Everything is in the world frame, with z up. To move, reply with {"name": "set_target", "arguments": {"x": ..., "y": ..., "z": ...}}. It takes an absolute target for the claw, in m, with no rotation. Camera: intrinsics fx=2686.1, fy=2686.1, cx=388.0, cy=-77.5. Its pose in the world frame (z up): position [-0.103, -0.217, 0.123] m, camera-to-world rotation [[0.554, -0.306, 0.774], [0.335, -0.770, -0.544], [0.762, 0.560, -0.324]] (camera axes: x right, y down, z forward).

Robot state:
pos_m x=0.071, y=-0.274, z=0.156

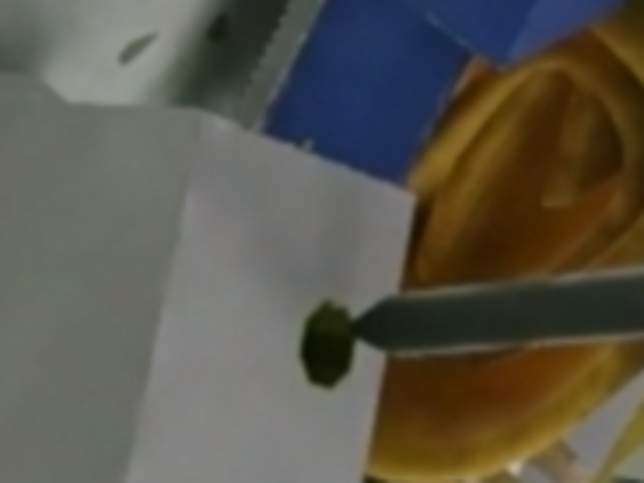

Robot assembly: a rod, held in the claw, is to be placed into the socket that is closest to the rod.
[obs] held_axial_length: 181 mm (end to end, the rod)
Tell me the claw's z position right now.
0.156 m

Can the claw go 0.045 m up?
{"name": "set_target", "arguments": {"x": 0.071, "y": -0.274, "z": 0.201}}
